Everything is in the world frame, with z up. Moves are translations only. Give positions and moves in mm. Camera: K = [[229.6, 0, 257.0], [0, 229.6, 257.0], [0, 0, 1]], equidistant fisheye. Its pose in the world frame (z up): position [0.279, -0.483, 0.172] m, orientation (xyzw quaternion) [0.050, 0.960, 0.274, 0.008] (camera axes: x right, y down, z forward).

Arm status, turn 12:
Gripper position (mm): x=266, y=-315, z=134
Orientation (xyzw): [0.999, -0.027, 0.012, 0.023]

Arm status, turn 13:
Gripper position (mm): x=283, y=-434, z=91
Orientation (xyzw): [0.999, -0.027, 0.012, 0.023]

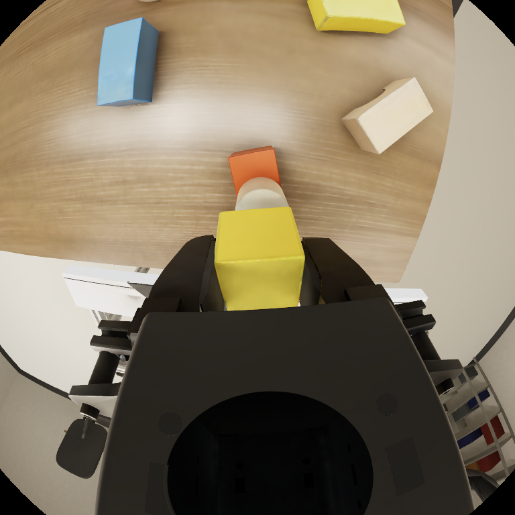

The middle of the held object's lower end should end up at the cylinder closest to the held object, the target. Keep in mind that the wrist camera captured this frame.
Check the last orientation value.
[0.999, -0.027, 0.012, 0.023]
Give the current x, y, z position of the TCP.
x=283, y=-434, z=91
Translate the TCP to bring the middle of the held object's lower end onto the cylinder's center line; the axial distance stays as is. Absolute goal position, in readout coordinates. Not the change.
x=280, y=-434, z=91
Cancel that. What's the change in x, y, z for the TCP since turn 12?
x=17, y=-119, z=-43
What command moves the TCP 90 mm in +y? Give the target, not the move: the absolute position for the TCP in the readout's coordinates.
x=283, y=-344, z=91
